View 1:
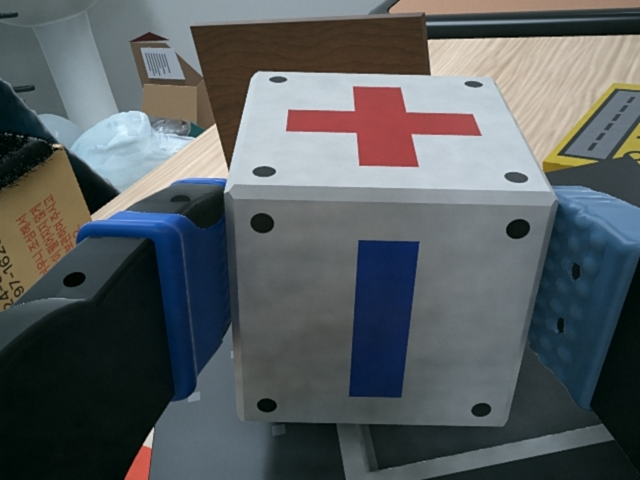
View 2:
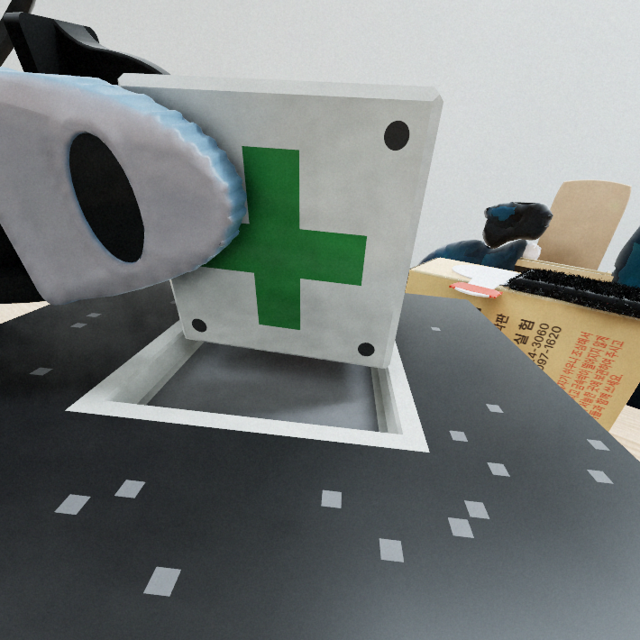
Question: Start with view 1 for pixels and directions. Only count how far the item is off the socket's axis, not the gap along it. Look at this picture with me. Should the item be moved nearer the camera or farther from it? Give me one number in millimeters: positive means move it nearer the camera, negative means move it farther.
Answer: +1.1 mm
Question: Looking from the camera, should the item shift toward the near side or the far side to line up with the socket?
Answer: Near side
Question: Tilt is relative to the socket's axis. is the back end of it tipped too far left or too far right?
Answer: right
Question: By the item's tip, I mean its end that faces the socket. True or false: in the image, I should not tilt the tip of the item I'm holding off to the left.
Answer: True
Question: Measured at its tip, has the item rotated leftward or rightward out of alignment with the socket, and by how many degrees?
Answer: Leftward, 11.2°
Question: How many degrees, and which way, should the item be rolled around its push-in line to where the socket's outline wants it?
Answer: 6.8° counterclockwise.
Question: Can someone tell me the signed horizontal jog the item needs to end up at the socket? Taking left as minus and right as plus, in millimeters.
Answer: +20.2 mm
